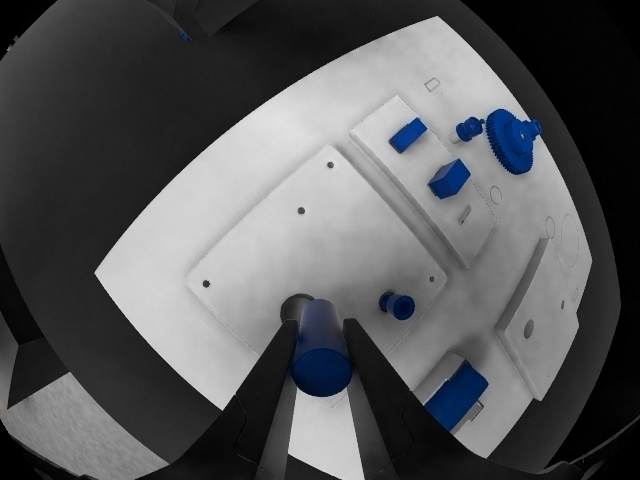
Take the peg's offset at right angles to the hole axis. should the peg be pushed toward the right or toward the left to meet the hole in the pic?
toward the left
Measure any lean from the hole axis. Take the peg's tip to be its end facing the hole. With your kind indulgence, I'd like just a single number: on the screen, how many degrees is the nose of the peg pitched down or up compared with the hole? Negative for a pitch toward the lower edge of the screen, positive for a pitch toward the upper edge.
+6°
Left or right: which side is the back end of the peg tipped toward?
Left
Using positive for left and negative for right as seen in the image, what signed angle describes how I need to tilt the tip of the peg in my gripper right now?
10°
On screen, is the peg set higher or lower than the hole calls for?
higher
